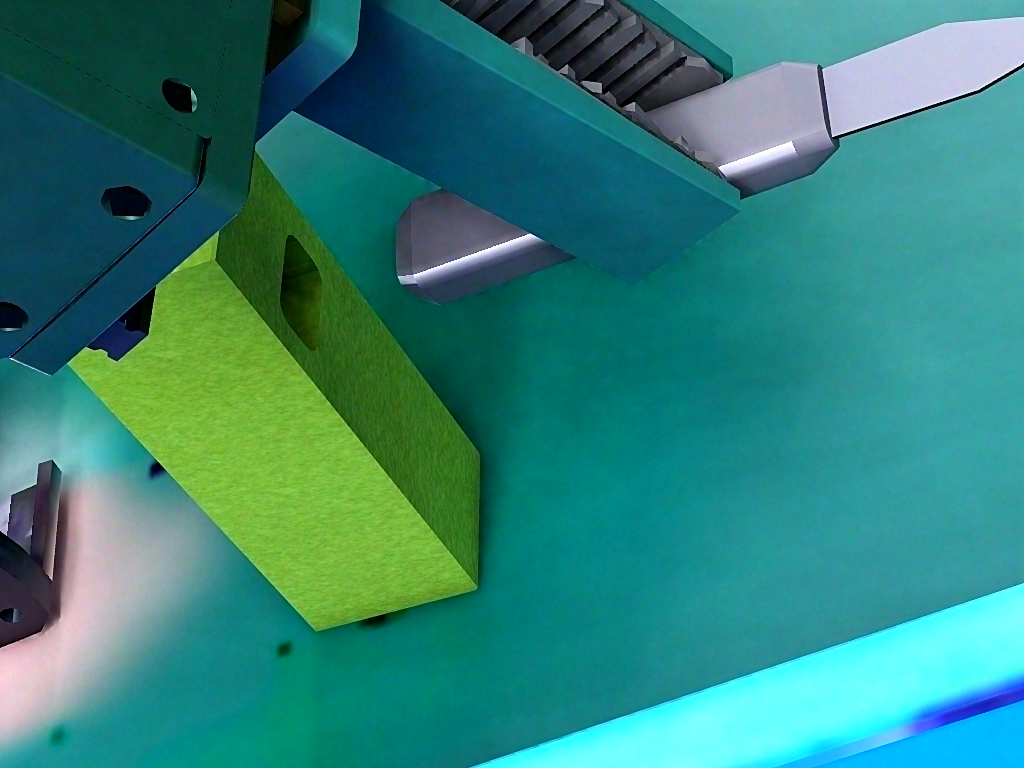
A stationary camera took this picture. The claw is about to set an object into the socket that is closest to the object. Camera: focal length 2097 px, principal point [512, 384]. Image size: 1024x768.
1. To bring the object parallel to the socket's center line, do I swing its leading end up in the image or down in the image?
up

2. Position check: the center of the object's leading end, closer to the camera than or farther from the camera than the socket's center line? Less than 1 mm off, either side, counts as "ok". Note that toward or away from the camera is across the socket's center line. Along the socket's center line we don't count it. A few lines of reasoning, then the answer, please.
Leading end at [408, 258], socket at [301, 292]
Gap along the axis ≈ 22.0 mm
Pushed straight in, it lands at [293, 295]
Its miss has a component of 8.4 px closer to the camera
Scale that way ≈ 2.3 px/mm
Offset = 8.4 / 2.3 = 3.7 mm
So: closer

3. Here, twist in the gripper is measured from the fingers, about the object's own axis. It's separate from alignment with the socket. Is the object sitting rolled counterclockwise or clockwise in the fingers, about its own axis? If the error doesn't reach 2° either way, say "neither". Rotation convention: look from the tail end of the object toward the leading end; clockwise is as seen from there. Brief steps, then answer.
Across its leading end, its midline runs from [408, 221] to [409, 297]
Square in the fingers, that would run from [411, 224] to [406, 294]
So it's rolled about 7° counterclockwise
So: counterclockwise

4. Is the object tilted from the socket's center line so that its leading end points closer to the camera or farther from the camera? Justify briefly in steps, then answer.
If it were straight, the object would be seen about 70° from end-on
It's seen about 64° from end-on
Its tail end leans 70 - 64 = 6° closer to the camera, so its leading end points farther from the camera
So: farther

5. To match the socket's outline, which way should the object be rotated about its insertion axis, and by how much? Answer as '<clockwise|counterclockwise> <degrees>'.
clockwise 10

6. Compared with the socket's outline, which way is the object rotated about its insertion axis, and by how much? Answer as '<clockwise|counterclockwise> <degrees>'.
counterclockwise 10
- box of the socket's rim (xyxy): [278, 226, 323, 359]
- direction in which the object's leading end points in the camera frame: [-0.87, 0.28, 0.41]
